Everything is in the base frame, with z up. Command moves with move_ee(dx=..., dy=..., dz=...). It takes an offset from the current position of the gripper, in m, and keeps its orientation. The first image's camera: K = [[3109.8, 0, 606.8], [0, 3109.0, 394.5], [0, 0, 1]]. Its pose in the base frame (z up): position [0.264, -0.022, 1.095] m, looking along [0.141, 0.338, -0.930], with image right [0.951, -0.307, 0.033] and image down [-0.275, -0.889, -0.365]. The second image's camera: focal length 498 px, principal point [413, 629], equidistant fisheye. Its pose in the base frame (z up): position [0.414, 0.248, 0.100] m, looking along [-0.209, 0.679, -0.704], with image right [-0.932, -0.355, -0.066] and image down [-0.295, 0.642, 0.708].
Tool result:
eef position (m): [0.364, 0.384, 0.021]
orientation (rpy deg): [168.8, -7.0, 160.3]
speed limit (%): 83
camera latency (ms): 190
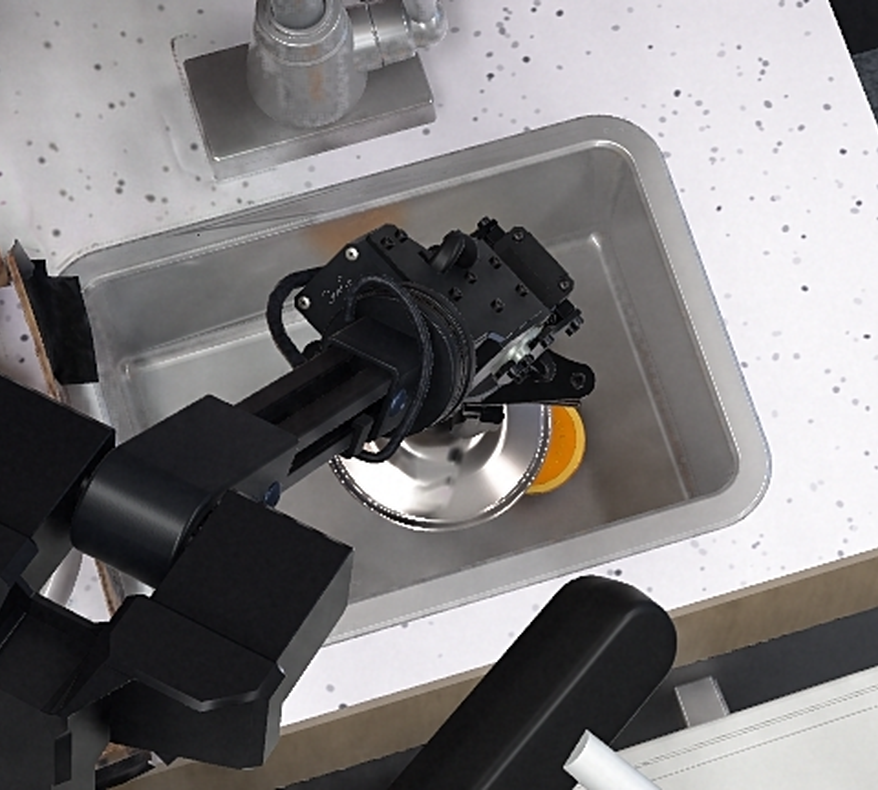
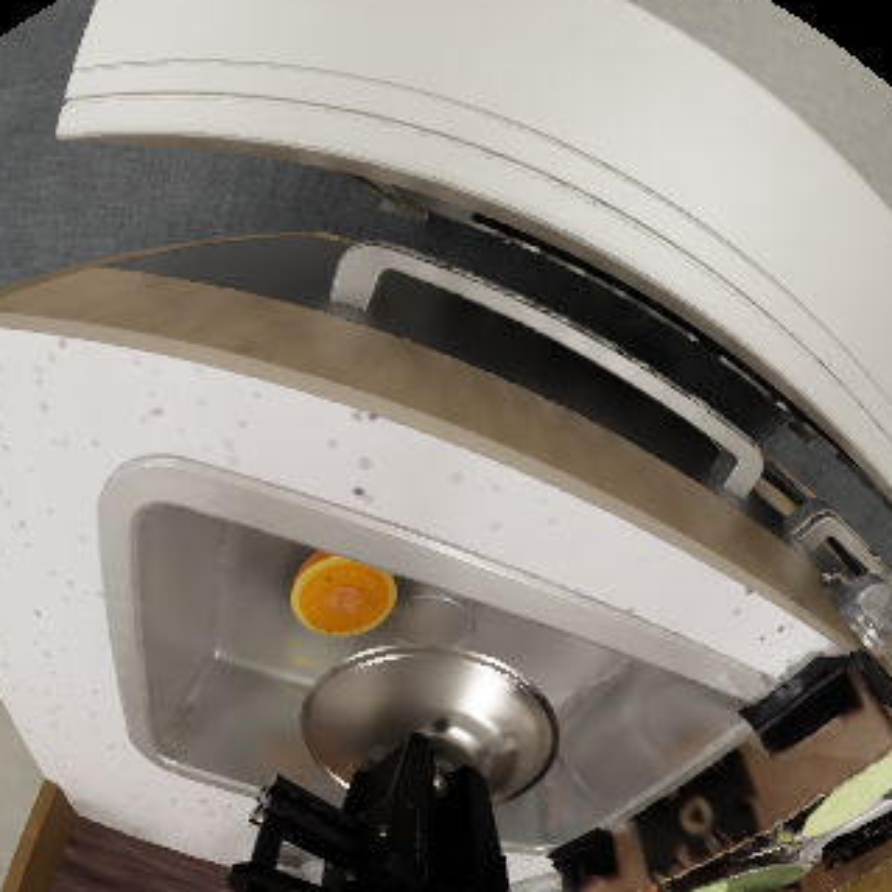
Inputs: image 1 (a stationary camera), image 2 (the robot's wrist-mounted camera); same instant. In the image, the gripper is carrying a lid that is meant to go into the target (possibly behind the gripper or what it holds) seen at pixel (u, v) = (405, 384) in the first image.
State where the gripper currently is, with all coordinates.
[0.364, 0.384, 0.021]

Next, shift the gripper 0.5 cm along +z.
move_ee(dx=0.000, dy=0.000, dz=0.005)
